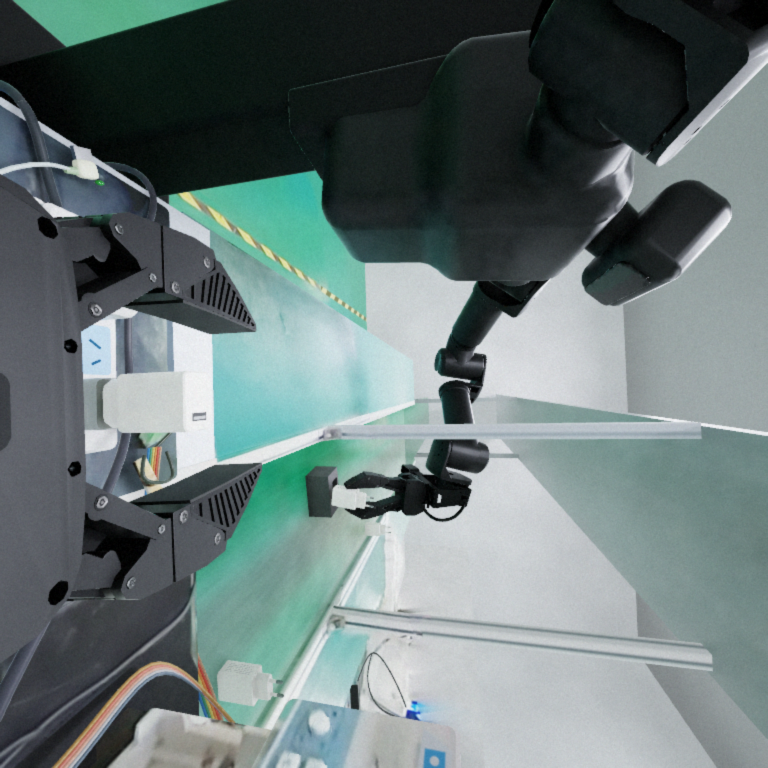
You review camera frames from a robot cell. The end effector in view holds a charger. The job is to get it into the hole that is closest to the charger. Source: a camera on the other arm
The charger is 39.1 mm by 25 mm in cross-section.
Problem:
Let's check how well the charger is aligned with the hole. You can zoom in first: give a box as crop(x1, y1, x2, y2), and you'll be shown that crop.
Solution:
crop(300, 440, 400, 540)
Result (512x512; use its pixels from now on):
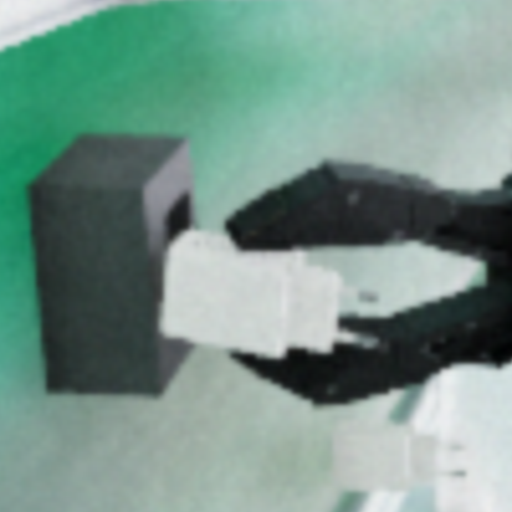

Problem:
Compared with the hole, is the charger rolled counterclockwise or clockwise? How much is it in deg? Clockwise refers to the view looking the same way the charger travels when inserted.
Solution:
Clockwise, 4°

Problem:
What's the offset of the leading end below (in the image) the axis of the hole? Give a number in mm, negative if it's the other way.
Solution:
13.0

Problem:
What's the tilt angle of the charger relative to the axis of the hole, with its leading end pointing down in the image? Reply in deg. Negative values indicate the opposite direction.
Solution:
-8

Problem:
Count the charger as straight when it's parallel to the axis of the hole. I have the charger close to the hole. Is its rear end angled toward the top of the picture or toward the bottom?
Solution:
Bottom

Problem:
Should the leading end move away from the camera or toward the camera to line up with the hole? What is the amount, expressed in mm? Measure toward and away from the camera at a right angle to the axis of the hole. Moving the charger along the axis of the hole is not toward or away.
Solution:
Unclear from this view: probably between 9.0 mm away and 36.0 mm away. A closer look or another angle would help.
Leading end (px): (173, 280)
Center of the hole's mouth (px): (180, 249)
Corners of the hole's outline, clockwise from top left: (188, 186), (196, 282), (173, 314), (164, 215)
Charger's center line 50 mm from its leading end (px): (287, 303)
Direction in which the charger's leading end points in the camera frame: [-0.97, -0.11, 0.22]
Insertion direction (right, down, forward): [-0.98, 0.03, 0.20]
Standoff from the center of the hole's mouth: 8.2 mm
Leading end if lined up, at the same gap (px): (198, 249)
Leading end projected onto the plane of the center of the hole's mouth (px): (155, 280)
